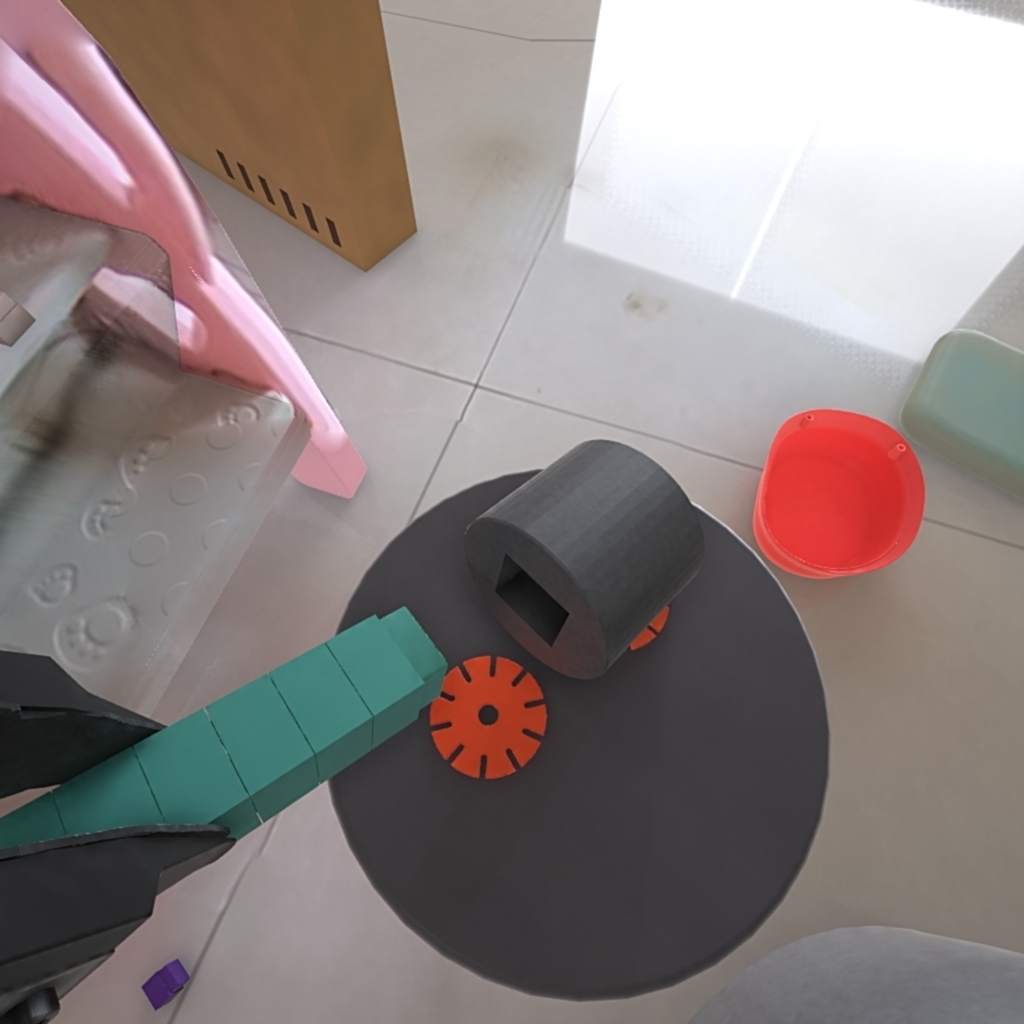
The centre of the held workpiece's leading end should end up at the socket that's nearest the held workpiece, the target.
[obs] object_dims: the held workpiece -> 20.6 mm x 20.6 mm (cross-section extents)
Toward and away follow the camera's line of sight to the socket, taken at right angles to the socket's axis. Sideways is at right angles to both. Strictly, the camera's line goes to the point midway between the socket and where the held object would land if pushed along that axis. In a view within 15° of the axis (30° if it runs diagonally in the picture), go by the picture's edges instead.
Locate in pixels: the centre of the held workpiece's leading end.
[423, 651]

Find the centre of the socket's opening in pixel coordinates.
[529, 601]

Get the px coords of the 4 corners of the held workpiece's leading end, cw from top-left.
[404, 604], [449, 663], [440, 696], [400, 641]

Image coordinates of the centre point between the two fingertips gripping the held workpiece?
[209, 791]

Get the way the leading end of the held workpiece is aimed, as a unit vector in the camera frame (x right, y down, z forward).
[0.75, -0.38, 0.53]

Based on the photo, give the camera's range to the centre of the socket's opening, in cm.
14.9 cm

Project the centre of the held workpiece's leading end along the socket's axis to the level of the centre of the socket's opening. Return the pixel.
[497, 589]

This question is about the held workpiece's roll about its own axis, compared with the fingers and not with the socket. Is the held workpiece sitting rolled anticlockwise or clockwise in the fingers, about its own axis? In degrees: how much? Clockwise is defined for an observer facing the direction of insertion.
anticlockwise, 1 degree

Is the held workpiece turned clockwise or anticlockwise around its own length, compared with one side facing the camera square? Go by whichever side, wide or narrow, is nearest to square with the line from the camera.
anticlockwise

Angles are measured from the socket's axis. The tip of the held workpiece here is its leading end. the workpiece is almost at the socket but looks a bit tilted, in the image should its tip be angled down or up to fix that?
its tip should be angled up.

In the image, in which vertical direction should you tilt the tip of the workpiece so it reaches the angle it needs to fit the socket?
Up

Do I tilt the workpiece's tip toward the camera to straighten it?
Yes.

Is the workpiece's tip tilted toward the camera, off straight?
No.

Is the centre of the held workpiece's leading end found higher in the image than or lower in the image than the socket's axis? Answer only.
higher

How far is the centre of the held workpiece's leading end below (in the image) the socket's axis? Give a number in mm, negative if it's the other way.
-7.7

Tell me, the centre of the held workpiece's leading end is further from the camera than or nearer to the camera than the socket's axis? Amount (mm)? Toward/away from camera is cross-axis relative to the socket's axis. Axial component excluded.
further, 10.4 mm

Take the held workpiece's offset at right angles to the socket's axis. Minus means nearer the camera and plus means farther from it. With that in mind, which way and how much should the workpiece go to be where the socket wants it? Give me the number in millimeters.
-10.4 mm

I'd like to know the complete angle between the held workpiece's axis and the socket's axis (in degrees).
9 degrees
